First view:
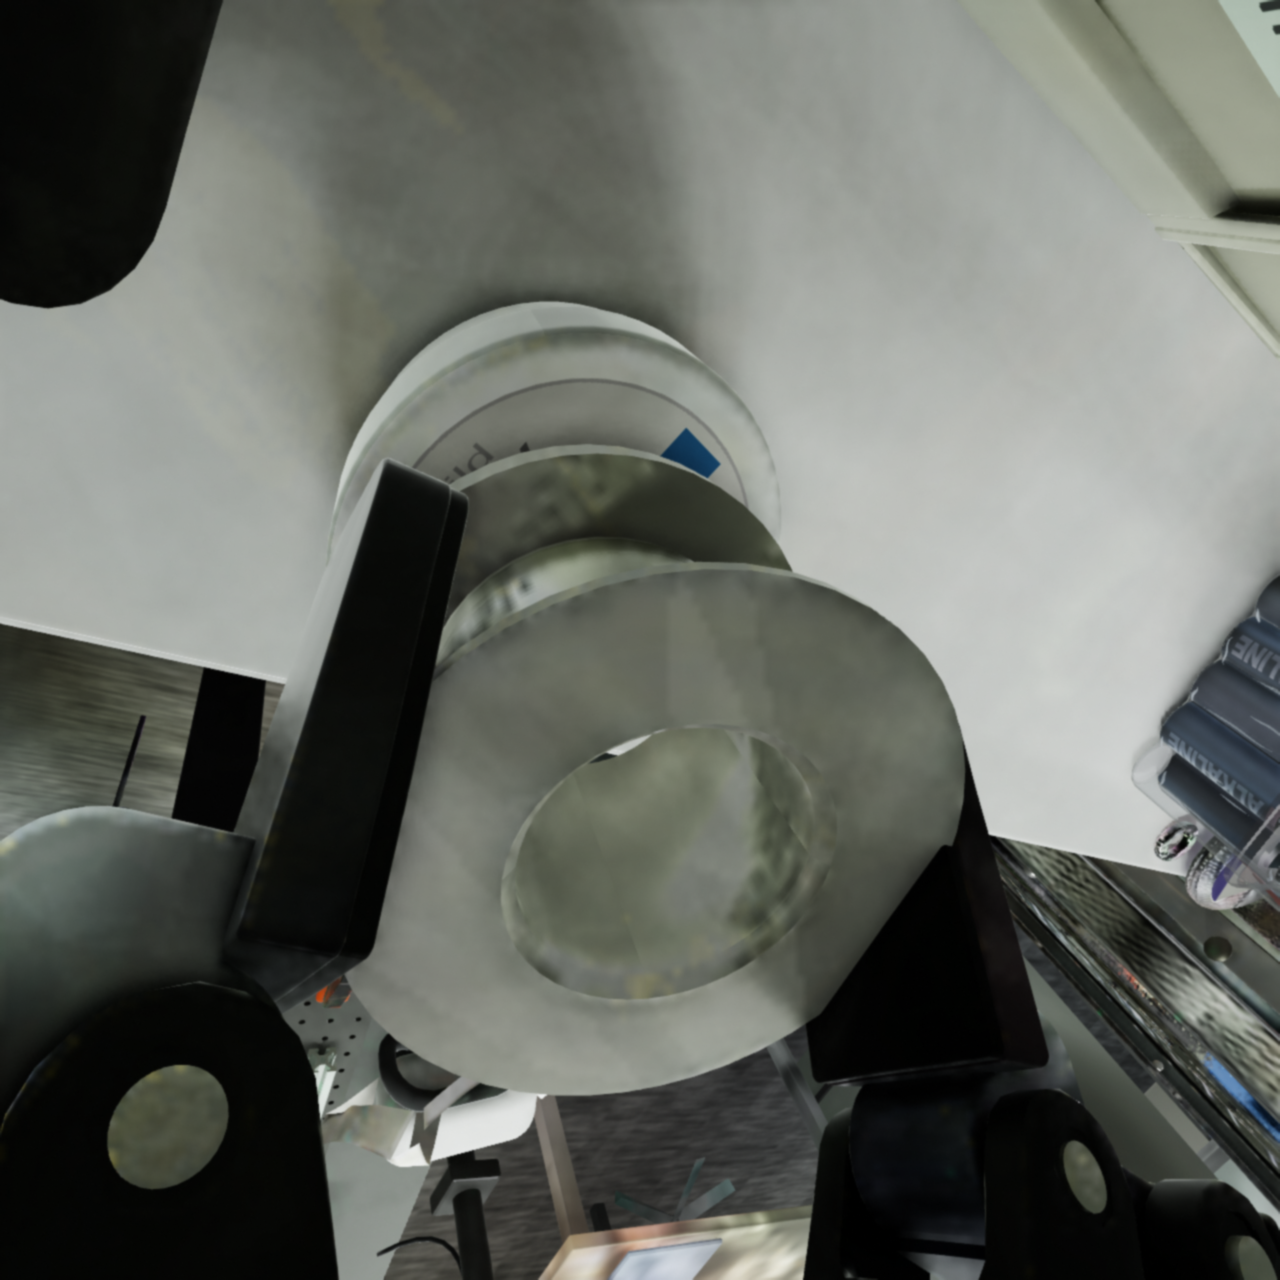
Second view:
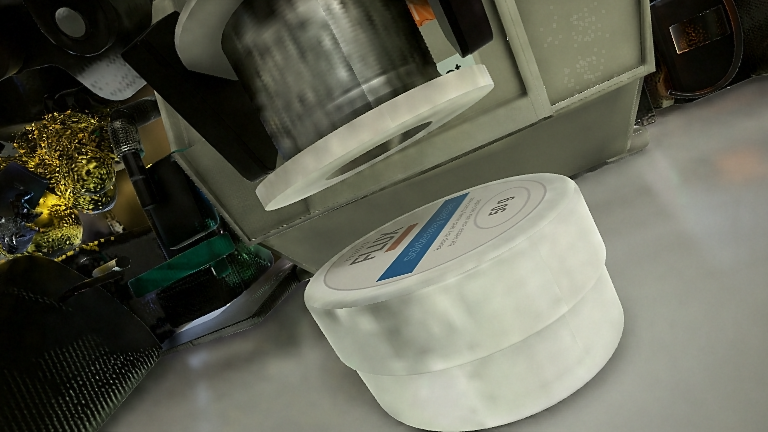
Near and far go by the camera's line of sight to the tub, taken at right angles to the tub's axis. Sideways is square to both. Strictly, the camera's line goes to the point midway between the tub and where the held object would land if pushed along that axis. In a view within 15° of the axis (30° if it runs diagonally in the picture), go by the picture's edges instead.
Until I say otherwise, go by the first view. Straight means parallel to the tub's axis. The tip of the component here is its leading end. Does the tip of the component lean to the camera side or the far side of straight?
It leans to the far side, by 6.4°.
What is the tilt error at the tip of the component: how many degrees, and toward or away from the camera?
6.4° away from the camera
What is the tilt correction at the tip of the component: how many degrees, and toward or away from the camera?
6.4° toward the camera
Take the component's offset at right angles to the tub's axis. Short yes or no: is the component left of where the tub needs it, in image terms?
Yes
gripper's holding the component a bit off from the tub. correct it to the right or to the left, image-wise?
to the right
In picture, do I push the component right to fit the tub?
Yes
